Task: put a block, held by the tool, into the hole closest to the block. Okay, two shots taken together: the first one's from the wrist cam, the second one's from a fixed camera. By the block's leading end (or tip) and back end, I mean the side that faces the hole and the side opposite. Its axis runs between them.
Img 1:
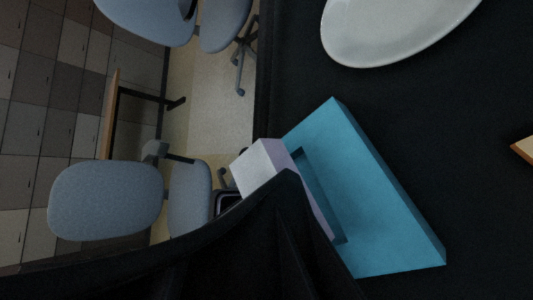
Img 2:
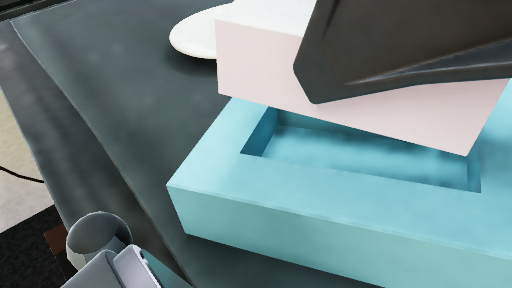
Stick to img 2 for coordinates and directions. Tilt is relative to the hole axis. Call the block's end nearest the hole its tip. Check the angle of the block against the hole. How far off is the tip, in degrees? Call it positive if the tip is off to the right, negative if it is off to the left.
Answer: -9°
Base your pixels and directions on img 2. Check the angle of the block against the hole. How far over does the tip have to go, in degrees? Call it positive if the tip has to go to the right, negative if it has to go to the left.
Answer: +9°
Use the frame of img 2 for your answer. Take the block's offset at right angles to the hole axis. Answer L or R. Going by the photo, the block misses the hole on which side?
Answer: L
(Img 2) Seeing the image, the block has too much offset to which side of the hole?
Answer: The left
